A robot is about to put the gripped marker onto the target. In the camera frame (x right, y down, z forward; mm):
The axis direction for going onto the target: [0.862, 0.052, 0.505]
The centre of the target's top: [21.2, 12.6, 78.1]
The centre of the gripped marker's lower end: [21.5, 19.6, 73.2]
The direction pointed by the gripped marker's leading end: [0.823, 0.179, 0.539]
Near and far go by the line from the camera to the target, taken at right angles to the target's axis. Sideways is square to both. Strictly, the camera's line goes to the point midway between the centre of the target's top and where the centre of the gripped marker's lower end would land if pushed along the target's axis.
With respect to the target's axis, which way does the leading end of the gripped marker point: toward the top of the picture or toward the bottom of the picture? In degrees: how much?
Down, 6.5 deg

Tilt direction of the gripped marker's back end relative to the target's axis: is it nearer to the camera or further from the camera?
Nearer

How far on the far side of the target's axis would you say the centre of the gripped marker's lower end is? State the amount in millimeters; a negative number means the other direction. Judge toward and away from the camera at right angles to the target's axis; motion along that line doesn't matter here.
-2.6

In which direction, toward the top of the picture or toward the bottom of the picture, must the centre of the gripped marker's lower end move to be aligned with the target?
Up
